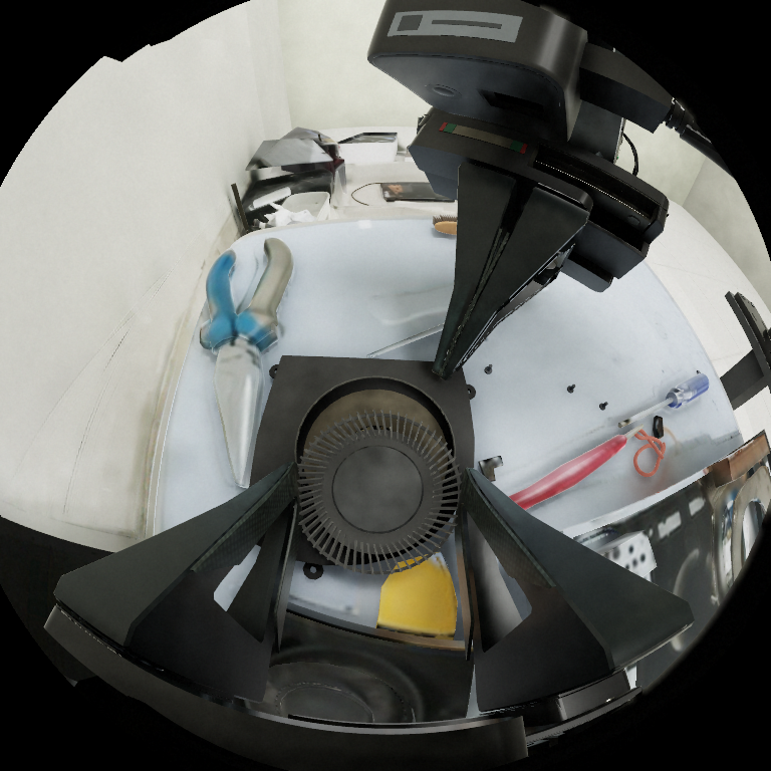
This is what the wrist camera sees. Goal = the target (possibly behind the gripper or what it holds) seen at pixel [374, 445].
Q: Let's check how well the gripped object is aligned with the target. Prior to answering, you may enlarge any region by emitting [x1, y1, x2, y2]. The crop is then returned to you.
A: [200, 220, 640, 660]
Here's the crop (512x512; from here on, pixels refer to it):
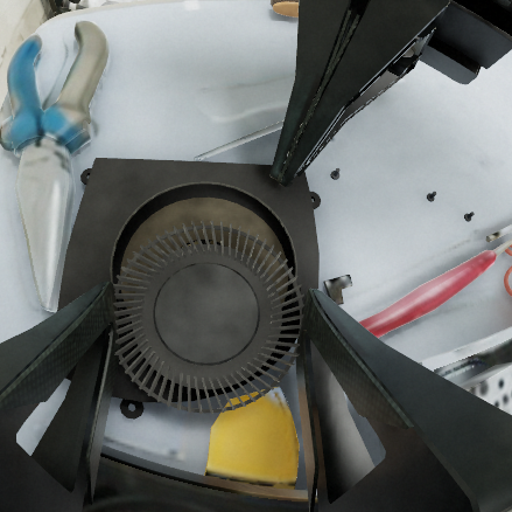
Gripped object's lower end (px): (206, 315)
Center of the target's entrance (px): (203, 263)
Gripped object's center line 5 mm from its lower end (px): (206, 312)
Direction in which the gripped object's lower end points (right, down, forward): [-0.01, 0.50, 0.87]
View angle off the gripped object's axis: 10 deg
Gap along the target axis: 3 mm
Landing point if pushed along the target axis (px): (206, 316)
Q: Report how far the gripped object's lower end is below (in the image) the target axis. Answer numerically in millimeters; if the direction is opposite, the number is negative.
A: 18
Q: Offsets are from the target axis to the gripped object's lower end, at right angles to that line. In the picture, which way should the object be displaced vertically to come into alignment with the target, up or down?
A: Up
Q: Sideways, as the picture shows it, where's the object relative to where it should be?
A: Too far right
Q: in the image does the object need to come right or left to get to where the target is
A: left
